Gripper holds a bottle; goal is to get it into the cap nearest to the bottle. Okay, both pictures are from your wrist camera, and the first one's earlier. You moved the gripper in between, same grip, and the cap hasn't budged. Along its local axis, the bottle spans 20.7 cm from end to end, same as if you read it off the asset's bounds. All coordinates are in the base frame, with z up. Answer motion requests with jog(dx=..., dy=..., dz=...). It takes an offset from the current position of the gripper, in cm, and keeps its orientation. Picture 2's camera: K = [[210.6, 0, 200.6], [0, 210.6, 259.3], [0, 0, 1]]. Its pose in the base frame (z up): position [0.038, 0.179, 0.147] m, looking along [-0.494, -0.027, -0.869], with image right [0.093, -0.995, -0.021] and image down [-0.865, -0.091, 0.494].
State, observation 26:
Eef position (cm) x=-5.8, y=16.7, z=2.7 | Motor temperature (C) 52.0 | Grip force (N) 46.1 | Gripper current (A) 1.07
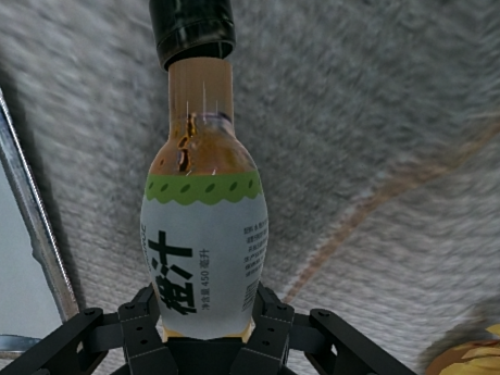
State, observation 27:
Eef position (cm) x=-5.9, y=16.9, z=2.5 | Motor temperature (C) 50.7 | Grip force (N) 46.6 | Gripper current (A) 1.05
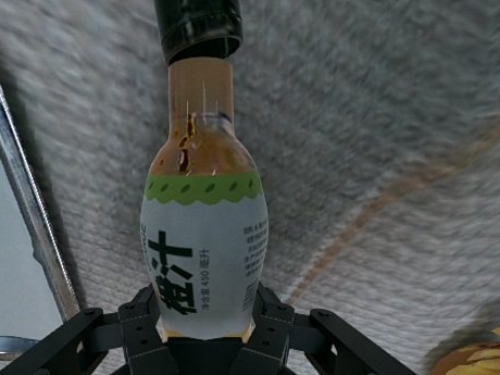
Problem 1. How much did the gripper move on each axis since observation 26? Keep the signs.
x=-0.1, y=0.2, z=-0.2
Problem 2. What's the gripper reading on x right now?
-5.9
